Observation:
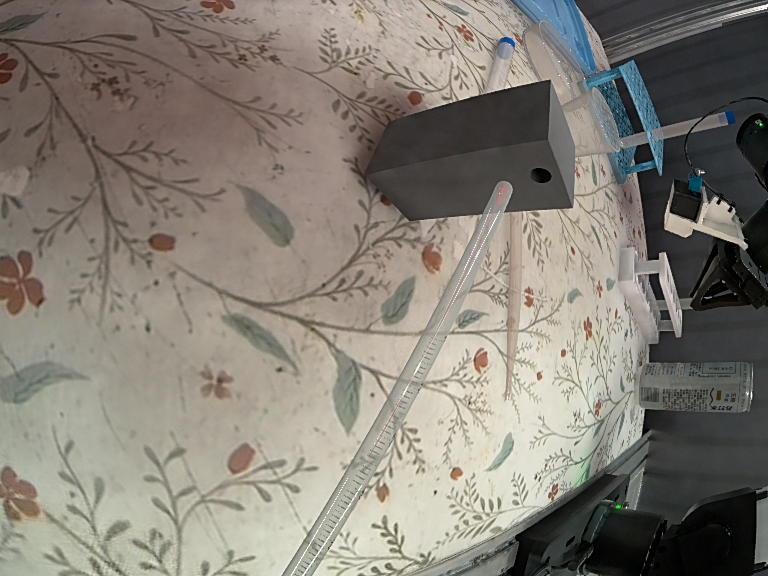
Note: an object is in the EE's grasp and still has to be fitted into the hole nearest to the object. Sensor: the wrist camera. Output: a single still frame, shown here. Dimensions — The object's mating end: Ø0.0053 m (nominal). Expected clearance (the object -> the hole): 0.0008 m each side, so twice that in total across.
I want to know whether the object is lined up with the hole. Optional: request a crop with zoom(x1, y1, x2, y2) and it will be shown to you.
zoom(450, 130, 600, 280)
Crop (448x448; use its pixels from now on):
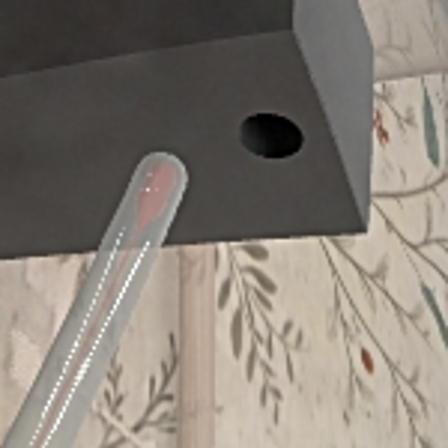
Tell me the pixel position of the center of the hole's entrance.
x=270, y=136
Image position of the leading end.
x=168, y=162
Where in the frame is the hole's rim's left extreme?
x=237, y=130
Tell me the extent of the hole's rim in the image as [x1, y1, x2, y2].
[237, 113, 303, 158]
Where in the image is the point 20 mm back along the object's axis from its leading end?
x=107, y=296
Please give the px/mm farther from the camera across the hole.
6.5
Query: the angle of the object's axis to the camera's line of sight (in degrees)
42
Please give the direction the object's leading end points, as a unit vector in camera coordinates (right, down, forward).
[0.48, -0.78, 0.41]
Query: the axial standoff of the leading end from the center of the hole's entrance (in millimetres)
3.3
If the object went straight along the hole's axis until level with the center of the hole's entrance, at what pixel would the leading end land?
x=172, y=138
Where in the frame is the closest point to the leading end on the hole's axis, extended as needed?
x=267, y=161
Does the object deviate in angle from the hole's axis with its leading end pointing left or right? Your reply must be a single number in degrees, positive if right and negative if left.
+8
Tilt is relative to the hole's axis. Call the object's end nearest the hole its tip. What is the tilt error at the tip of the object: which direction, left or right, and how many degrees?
Right, 8°
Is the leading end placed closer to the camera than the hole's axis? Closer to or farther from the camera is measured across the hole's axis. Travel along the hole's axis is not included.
No
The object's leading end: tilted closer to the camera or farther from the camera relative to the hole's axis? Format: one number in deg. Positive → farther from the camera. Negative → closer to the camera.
+10
